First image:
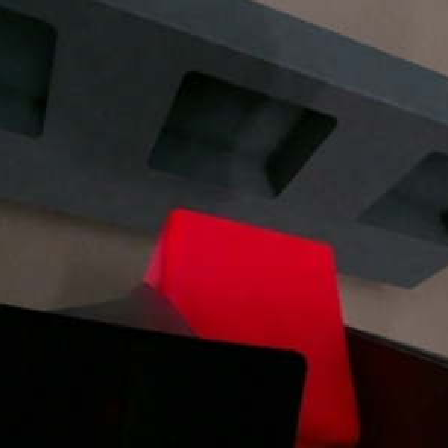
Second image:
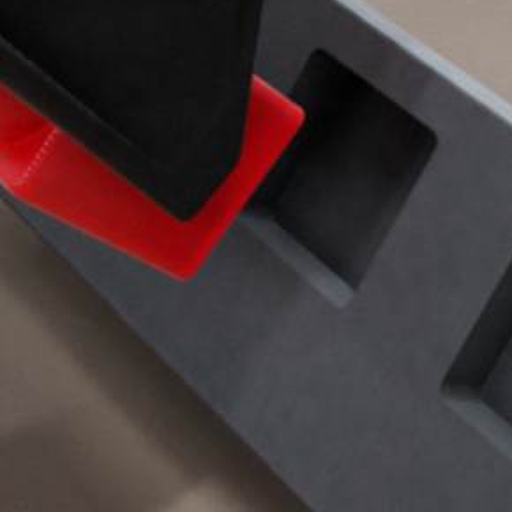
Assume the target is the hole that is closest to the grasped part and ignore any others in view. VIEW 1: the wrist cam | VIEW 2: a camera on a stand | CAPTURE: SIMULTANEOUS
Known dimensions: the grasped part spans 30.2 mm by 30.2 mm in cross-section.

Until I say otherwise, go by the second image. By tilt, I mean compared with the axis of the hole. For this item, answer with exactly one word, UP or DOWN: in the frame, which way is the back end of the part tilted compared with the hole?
UP
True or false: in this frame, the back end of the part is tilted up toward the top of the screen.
True
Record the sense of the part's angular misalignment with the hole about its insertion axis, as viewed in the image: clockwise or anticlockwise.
anticlockwise
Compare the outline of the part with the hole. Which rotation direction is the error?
Counterclockwise
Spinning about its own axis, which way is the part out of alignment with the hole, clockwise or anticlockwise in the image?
It's out anticlockwise.
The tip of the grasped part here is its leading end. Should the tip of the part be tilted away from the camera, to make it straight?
No
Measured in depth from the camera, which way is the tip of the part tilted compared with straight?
Away from the camera
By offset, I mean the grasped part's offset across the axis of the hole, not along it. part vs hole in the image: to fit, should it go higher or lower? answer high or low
high
